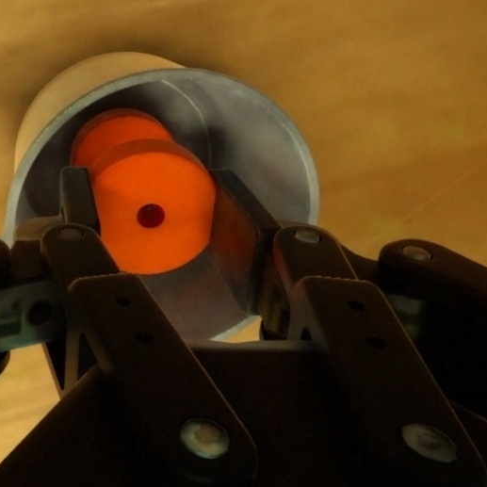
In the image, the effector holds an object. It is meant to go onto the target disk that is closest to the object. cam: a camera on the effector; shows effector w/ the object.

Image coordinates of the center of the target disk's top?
[126, 166]

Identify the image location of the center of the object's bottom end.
[143, 198]

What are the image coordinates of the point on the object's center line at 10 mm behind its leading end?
[150, 216]

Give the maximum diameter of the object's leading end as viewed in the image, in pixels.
135 px

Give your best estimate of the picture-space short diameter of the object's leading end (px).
116 px

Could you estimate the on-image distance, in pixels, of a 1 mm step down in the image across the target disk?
2.7

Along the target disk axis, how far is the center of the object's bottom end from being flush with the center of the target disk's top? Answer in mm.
40.8 mm

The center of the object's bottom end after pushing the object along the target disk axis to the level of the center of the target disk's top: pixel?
[113, 150]

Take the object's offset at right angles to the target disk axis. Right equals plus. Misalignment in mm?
-4.9 mm

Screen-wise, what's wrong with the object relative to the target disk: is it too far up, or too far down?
It's too far up on the screen.

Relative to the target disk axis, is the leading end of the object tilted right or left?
right

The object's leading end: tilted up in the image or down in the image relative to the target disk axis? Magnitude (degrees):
up, 4 degrees

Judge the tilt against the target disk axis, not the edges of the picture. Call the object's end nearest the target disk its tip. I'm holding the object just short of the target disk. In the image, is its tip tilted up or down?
Up
